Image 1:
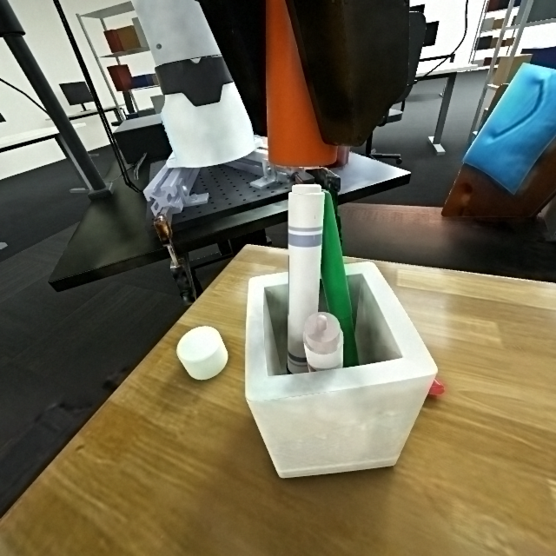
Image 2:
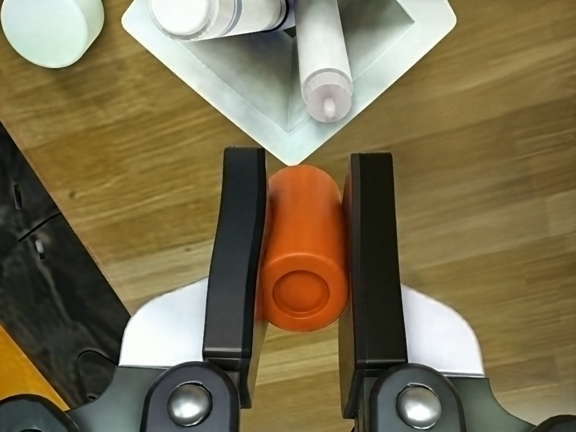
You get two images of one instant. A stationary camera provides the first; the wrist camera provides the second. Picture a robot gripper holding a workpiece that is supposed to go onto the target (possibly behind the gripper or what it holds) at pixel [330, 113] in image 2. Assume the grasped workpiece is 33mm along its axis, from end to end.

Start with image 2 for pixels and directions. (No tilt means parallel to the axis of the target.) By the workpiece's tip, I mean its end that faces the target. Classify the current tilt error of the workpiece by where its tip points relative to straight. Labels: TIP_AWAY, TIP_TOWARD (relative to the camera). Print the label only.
TIP_AWAY
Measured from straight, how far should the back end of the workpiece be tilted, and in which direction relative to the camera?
9°, away from the camera
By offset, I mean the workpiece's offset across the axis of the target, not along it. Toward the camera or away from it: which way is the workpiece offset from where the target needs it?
Toward
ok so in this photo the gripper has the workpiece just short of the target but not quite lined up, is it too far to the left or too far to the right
too far to the left
